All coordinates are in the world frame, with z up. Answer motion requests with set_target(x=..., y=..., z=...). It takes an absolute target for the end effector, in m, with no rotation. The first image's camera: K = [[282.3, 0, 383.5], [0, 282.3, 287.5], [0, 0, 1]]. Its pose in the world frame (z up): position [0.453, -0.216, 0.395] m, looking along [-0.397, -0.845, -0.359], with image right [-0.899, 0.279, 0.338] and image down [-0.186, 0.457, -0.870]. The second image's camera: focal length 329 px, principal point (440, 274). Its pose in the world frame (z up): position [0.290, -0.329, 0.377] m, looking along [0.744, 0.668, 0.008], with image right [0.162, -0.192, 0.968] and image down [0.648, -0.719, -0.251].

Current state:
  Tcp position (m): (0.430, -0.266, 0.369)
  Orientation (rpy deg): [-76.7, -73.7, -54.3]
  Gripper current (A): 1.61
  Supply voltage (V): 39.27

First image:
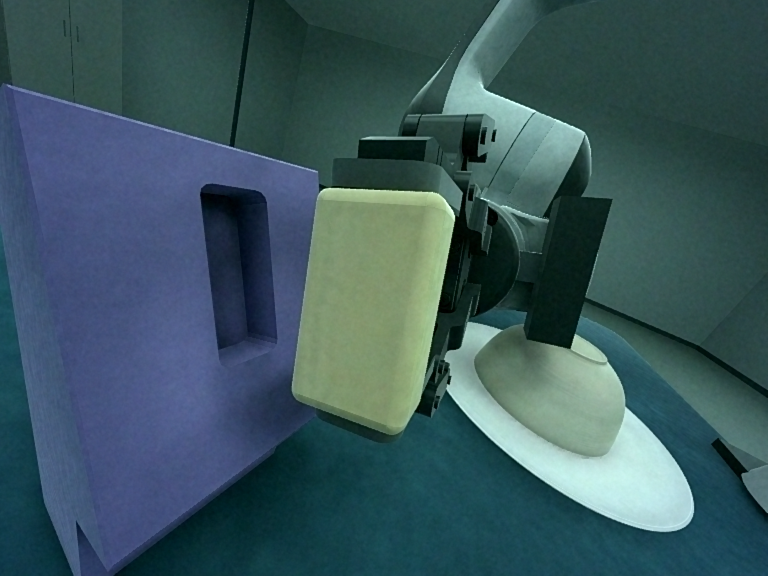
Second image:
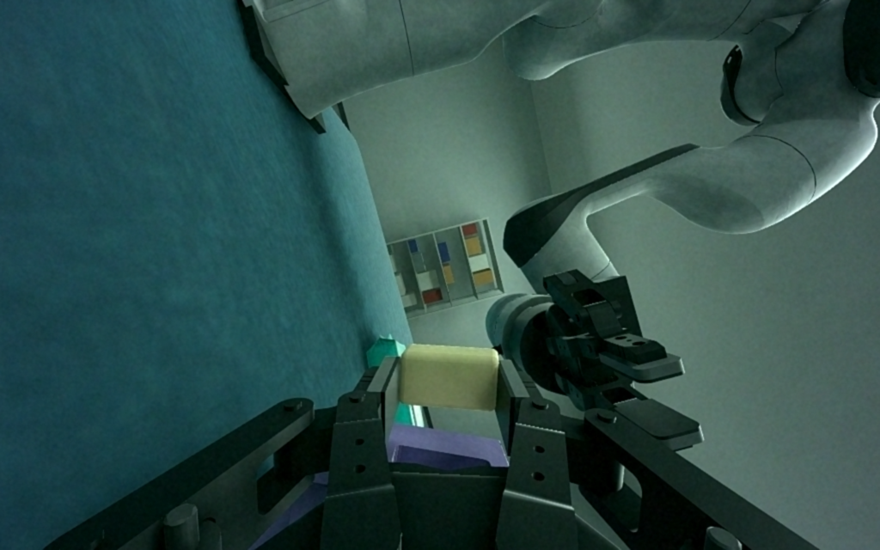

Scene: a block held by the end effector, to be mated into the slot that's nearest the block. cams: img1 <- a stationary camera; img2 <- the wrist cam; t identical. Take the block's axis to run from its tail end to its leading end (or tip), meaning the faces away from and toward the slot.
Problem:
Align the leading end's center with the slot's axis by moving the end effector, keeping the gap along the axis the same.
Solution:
set_target(x=0.431, y=-0.267, z=0.371)
